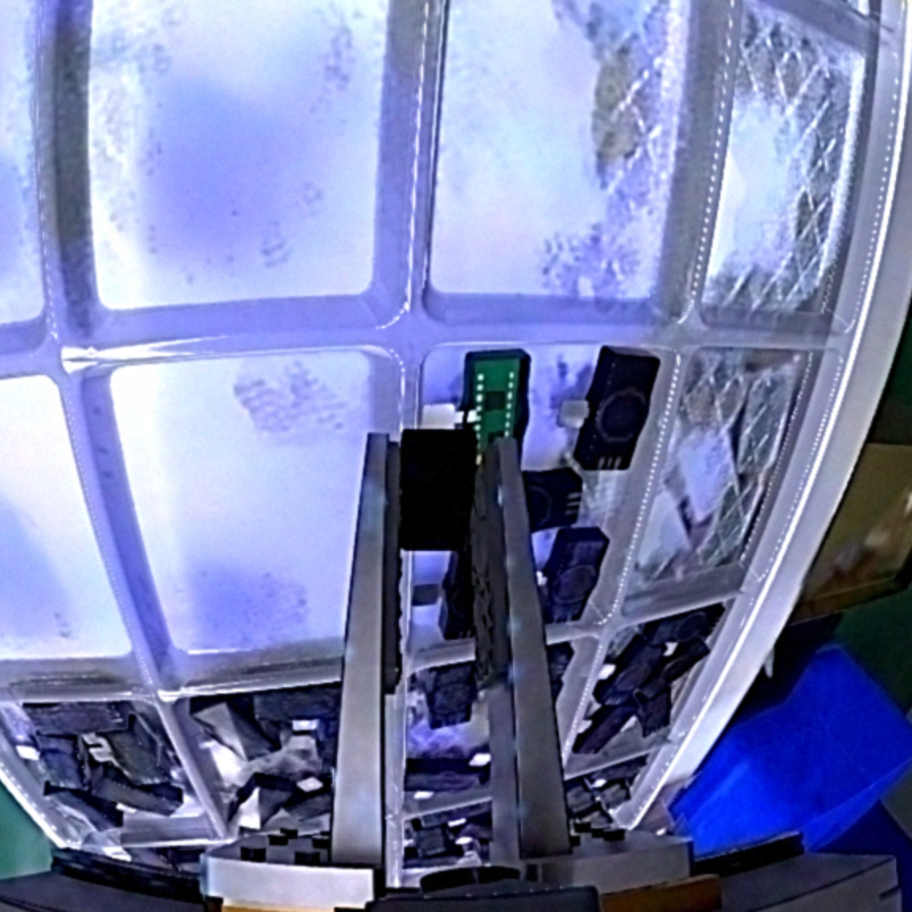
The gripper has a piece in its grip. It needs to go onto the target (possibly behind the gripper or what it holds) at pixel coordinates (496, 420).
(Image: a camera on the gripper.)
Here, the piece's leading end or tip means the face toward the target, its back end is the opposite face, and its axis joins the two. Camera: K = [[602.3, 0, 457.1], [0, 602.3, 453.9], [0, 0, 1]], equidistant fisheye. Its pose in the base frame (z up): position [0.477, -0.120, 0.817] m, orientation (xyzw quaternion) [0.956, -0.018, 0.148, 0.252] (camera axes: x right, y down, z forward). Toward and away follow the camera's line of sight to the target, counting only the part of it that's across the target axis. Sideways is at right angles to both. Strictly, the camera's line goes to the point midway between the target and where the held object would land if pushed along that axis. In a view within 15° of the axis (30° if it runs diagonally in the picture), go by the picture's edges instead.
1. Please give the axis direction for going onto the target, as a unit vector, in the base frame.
[0.00, 0.00, -1.00]
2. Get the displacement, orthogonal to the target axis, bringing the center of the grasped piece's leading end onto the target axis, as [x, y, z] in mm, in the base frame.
[19.6, 6.5, 0.0]
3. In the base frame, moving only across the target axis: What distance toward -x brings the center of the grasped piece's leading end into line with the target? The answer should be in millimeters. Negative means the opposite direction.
-20
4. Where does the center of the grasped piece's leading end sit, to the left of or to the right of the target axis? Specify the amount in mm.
Left, 20 mm
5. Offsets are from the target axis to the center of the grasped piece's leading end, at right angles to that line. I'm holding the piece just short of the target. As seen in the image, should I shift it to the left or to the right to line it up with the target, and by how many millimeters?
To the right, 20 mm
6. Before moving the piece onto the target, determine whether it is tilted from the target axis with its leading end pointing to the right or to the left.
Right
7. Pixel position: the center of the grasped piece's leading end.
[435, 491]
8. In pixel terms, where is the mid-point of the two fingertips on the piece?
[437, 470]
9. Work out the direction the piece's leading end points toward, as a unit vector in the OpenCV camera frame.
[-0.06, -0.63, 0.77]
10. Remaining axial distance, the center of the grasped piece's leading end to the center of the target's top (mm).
17 mm
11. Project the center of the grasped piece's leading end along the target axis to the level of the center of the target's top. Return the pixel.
[416, 453]
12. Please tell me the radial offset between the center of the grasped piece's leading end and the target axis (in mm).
21 mm
